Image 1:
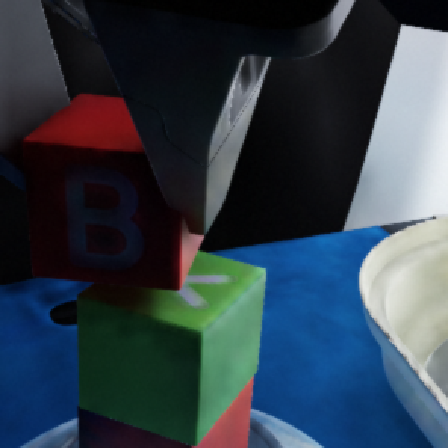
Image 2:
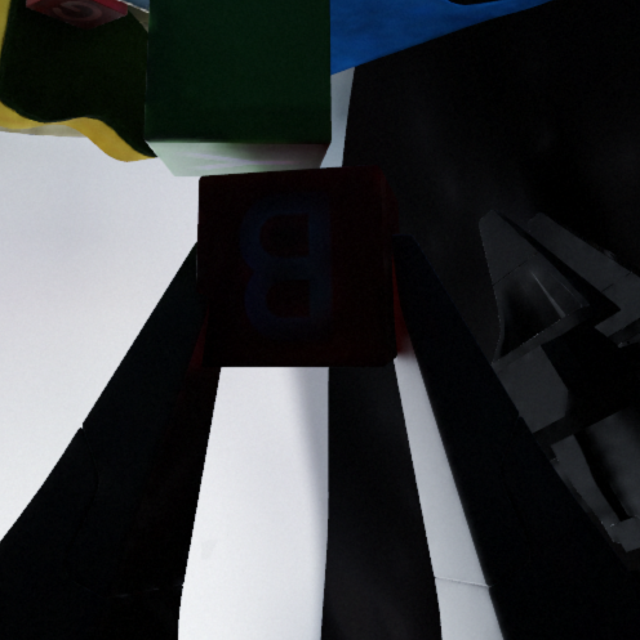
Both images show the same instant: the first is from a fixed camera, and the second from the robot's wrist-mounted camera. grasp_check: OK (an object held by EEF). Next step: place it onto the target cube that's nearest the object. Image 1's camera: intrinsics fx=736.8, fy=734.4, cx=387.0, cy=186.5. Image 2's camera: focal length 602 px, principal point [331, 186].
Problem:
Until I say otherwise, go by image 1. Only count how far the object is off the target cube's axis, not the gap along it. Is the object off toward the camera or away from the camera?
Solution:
away from the camera

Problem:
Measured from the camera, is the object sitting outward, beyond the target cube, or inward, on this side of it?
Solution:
Outward

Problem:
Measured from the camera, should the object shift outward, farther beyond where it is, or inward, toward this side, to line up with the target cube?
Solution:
Inward

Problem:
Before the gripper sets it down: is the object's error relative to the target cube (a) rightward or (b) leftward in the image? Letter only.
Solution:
b

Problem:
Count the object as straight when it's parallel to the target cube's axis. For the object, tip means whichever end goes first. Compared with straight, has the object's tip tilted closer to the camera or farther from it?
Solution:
Farther from the camera.

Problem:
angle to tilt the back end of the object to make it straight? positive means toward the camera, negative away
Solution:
-2°

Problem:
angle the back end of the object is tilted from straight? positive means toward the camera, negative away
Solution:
+2°

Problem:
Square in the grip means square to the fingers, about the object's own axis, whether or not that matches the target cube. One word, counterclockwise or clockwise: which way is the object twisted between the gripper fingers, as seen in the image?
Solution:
counterclockwise

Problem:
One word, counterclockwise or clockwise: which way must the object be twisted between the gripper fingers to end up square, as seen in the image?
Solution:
clockwise

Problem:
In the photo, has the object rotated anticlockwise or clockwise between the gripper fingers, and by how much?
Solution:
It has rotated 12° anticlockwise between the fingers.

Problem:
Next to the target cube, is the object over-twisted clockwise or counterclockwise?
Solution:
counterclockwise
